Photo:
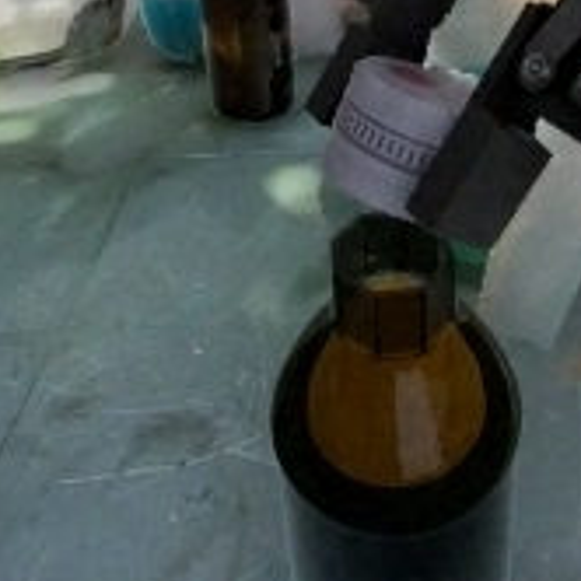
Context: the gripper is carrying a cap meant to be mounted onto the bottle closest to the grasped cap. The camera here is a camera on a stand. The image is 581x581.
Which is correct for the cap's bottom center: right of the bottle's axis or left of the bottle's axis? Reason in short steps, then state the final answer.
Bottom at (397, 181), bottle at (392, 249)
Gap along the axis ≈ 14.2 mm
Pushed straight on, it lands at (399, 245)
Its miss has a component of 7.5 px right
Scale that way ≈ 5.43 px/mm
Offset = 7.5 / 5.43 = 1.4 mm
Final answer: Right
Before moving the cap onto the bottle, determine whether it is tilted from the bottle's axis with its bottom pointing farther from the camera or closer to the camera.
Closer
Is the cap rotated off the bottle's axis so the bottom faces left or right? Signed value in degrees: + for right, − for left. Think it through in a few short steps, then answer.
Bottom at (397, 181)
10 mm back along its center line: (416, 130)
If it were straight, that would be at (396, 133)
The difference has a component of 21.1 px right
At about 5.73 px/mm, that's 21.1 / 5.73 = 3.7 mm
Its upper end leans asin(3.7 / 10) = 22° that way, so its bottom points left
Final answer: -22
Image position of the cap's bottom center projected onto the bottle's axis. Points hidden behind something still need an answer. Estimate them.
(389, 184)
